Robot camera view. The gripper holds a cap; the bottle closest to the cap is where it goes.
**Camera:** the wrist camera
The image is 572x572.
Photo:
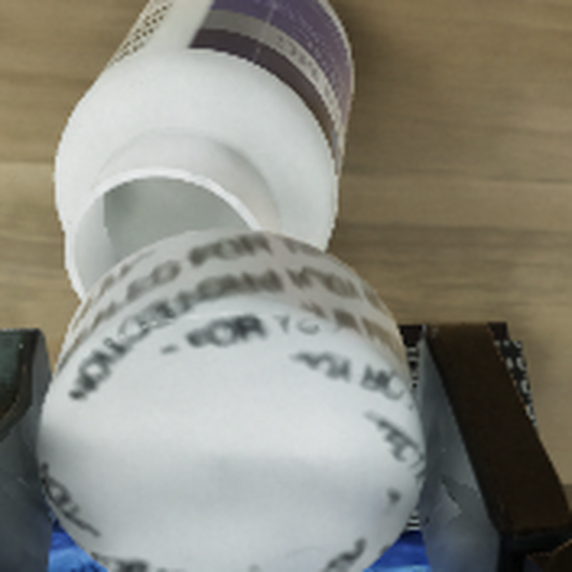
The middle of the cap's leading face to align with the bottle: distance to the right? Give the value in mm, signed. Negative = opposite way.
-13
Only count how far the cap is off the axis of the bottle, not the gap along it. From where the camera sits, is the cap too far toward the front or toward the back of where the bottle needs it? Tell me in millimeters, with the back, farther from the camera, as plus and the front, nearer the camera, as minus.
-11 mm
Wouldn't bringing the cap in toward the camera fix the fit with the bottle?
No
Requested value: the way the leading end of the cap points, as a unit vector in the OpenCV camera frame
[0.02, -0.60, 0.80]
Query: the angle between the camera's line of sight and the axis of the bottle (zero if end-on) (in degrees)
32°
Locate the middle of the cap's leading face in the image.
[236, 377]
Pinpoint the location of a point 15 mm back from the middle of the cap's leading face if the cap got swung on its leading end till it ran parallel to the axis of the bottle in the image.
[214, 465]
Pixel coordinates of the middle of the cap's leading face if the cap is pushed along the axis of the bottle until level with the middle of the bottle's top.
[273, 228]
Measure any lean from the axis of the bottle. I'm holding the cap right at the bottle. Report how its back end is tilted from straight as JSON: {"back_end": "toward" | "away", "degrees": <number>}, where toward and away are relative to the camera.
{"back_end": "toward", "degrees": 3}
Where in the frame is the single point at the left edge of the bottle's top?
[65, 232]
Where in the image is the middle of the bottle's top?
[167, 266]
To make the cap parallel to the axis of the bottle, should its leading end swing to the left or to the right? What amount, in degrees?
Right, 7°
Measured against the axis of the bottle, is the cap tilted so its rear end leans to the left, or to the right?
Right
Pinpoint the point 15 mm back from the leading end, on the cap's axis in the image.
[234, 464]
